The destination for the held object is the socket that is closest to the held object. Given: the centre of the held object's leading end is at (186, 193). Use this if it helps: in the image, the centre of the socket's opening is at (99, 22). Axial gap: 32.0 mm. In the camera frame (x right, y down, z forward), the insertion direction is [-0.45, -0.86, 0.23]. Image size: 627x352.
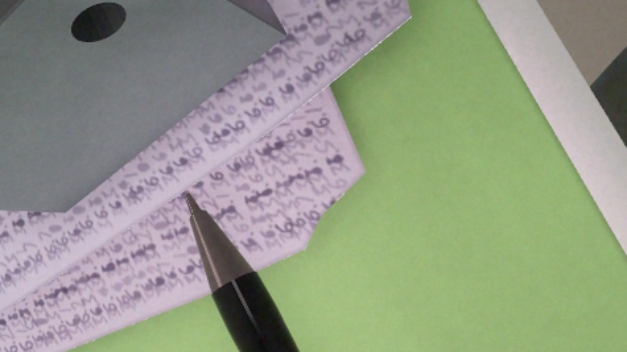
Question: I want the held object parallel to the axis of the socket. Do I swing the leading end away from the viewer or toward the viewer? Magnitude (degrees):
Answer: 2° away
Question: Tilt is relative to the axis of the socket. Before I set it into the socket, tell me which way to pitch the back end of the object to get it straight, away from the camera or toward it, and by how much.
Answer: Toward the camera by 2°
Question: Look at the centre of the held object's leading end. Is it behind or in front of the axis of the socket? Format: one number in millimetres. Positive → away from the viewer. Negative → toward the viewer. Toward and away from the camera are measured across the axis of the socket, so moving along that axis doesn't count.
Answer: +2.1
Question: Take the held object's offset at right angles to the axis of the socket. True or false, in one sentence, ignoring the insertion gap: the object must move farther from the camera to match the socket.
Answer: False, it must not move farther from the camera.
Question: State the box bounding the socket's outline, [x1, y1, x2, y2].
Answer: [71, 2, 126, 42]
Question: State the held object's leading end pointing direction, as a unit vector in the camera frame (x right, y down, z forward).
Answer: [-0.47, -0.86, 0.19]
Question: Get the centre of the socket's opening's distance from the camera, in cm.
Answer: 12.0 cm
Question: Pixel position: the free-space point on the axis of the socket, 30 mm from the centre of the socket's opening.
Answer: (177, 178)
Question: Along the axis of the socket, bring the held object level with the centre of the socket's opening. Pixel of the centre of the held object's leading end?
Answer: (103, 29)
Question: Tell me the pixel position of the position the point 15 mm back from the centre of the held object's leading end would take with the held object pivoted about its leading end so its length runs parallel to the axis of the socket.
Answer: (228, 278)
